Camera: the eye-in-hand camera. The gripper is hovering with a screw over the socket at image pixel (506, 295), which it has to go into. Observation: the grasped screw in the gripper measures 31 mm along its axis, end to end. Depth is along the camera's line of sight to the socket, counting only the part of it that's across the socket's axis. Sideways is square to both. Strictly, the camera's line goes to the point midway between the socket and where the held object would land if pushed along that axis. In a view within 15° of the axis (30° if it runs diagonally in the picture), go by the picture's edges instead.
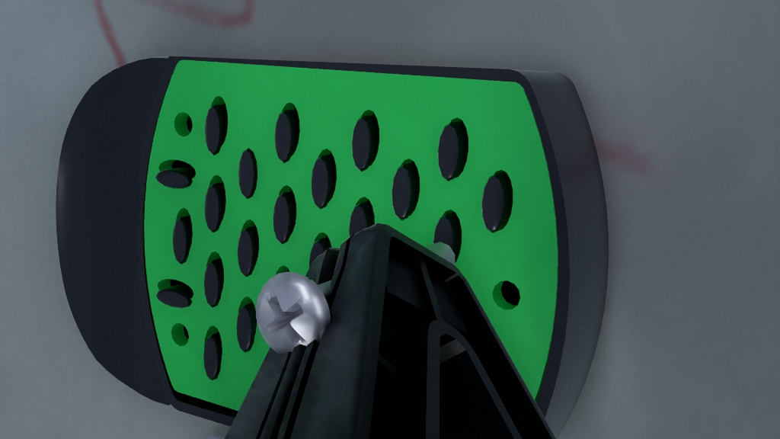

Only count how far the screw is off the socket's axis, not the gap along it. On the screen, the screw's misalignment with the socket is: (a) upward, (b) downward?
(a) upward
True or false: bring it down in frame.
True
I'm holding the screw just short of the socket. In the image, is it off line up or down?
up
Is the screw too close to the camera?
Yes.
